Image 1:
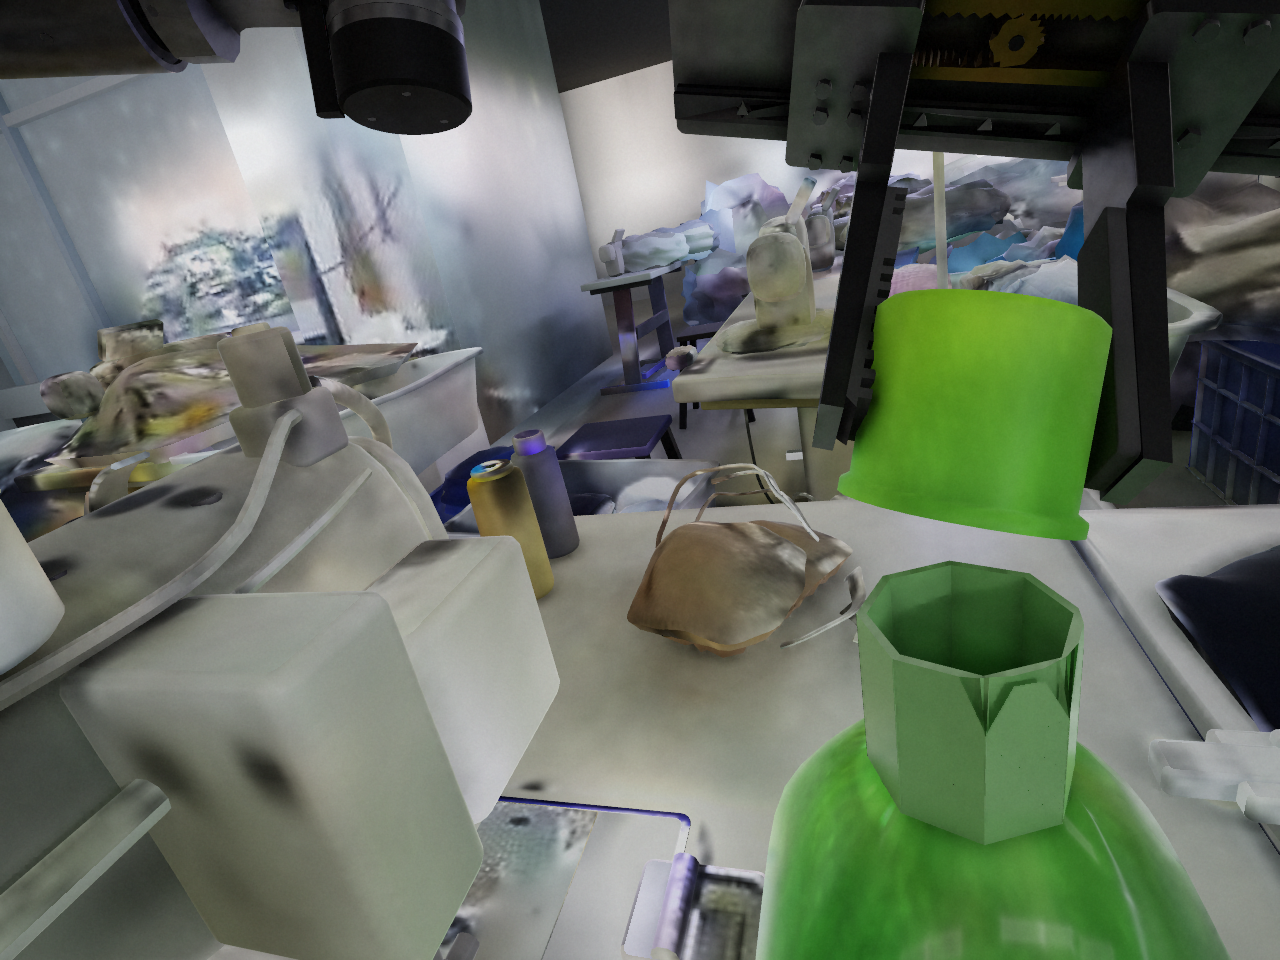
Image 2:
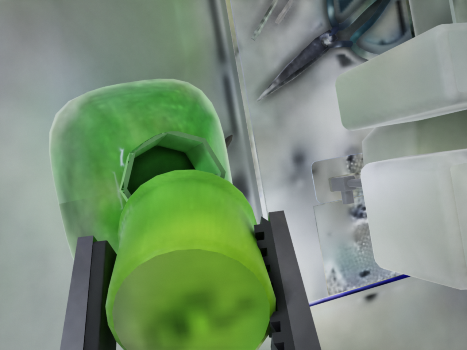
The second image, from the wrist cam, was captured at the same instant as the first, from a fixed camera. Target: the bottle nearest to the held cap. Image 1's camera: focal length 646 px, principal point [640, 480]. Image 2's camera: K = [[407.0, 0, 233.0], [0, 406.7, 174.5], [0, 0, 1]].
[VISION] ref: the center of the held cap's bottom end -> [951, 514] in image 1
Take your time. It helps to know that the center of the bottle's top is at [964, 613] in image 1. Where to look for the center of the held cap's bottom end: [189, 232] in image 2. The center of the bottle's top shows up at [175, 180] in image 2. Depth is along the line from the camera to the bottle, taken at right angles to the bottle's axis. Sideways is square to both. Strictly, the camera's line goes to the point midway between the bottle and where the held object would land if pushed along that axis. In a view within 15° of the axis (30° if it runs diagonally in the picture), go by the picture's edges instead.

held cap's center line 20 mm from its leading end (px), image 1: [982, 393]
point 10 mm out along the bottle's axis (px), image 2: [182, 179]
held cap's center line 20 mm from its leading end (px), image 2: [185, 273]
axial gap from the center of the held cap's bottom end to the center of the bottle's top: 9.2 mm
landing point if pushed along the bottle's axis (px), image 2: [183, 229]
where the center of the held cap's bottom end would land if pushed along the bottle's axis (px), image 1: [952, 562]
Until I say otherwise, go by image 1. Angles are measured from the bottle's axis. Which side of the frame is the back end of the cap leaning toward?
Right
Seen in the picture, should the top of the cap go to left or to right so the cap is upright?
left
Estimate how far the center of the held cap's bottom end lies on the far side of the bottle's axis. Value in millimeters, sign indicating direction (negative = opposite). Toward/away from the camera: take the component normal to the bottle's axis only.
14.6
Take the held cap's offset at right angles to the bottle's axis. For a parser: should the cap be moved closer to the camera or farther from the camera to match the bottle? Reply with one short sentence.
It should be moved closer to the camera.
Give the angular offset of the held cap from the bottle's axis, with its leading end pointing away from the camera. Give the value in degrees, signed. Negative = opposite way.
-21
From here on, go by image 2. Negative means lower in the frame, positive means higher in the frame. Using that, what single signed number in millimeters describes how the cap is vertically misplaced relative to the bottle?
-14.6 mm
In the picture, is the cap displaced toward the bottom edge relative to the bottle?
Yes
